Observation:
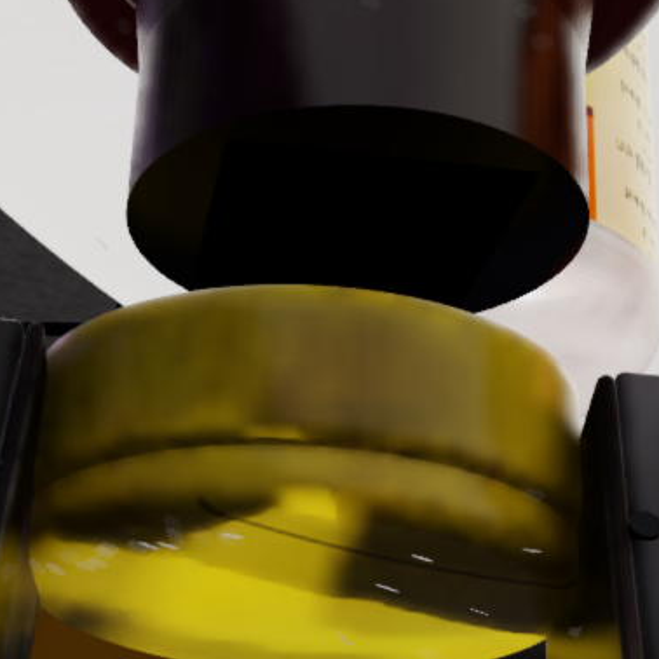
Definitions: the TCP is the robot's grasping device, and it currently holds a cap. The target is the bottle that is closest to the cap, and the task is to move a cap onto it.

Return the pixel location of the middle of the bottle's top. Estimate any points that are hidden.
(352, 230)
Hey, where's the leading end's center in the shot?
(299, 411)
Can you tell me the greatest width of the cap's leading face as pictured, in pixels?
548 px
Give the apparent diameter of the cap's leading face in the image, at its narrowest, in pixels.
220 px
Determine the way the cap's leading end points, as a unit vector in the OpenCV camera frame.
[0.09, -0.91, 0.41]
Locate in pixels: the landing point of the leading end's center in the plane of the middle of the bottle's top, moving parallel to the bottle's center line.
(305, 280)
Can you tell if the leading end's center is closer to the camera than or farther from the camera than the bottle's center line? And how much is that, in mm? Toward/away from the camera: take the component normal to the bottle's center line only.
farther, 8.3 mm
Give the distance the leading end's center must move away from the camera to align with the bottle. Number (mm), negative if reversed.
-8.3
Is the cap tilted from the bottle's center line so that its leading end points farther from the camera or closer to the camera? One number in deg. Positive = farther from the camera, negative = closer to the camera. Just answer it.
1
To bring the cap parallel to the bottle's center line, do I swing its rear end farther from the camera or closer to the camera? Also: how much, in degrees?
farther, 1 degree
